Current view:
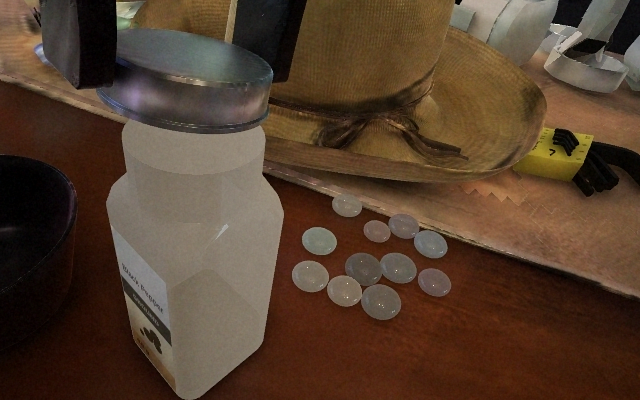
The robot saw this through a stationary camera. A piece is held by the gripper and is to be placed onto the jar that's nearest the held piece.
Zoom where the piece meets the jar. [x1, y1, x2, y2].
[10, 0, 320, 310]
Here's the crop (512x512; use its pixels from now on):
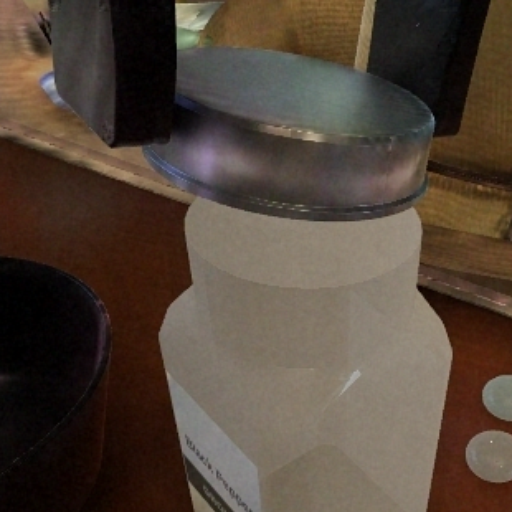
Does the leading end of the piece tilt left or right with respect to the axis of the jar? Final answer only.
Left
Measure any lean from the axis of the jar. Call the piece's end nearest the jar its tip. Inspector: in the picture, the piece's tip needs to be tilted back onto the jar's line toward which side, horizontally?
Right
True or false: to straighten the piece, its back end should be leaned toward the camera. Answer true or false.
true
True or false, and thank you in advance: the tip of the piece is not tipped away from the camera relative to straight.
True
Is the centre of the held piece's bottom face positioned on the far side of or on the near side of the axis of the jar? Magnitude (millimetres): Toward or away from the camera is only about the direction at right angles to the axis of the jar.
4 mm to the far side
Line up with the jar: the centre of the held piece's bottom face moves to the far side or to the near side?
Near side
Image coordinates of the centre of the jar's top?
(308, 219)
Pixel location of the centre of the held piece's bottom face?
(293, 161)
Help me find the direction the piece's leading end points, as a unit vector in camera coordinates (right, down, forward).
[-0.24, 0.83, 0.51]
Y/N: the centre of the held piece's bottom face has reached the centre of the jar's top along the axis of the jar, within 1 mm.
No
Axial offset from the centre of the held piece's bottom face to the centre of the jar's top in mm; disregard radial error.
8 mm
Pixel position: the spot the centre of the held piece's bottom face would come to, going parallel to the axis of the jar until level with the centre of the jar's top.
(296, 206)
